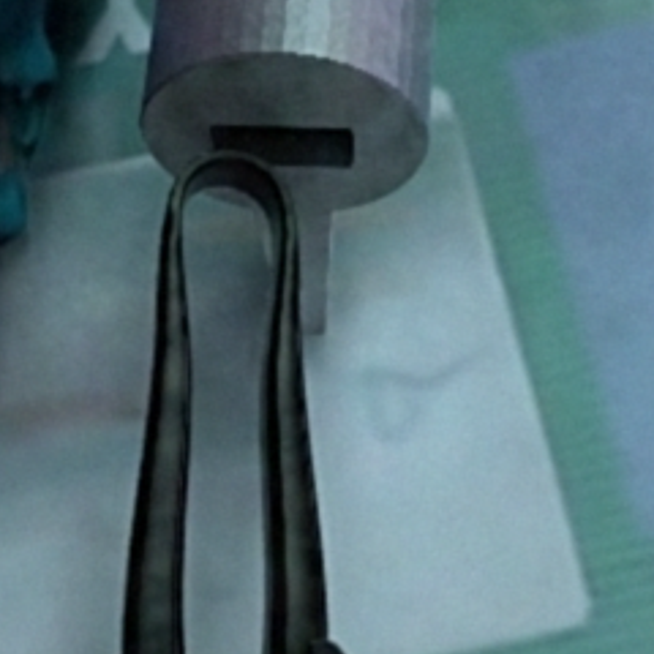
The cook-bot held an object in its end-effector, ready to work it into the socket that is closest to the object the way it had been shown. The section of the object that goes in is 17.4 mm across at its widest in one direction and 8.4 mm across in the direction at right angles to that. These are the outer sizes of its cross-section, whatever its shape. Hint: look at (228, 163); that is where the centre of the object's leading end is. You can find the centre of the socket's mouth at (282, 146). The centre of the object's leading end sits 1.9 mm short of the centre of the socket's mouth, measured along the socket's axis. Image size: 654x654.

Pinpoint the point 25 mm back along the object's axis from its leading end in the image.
(227, 342)
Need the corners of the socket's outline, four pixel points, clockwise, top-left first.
(207, 124), (354, 128), (353, 168), (217, 164)
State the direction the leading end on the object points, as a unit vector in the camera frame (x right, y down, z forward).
[0.00, -0.97, 0.23]
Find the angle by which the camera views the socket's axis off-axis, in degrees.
59
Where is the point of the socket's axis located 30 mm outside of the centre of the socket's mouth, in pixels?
(261, 364)
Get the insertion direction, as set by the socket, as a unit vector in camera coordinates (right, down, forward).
[0.09, -0.97, 0.23]
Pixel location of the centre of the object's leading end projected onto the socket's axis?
(281, 160)
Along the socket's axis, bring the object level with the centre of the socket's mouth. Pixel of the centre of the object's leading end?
(229, 150)
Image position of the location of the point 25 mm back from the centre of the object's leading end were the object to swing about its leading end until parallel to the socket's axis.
(208, 341)
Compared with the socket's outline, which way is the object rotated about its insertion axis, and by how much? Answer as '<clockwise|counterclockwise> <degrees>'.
clockwise 17
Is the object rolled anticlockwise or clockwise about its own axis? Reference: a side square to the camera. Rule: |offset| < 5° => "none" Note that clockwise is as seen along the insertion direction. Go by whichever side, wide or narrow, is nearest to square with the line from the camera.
Clockwise
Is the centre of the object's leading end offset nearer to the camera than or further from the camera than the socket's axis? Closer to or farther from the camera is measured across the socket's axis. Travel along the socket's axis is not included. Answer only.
Further
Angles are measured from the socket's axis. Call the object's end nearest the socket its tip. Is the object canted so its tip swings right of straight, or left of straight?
Left
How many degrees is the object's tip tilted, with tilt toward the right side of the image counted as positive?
-5°
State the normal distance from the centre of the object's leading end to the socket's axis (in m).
0.0073
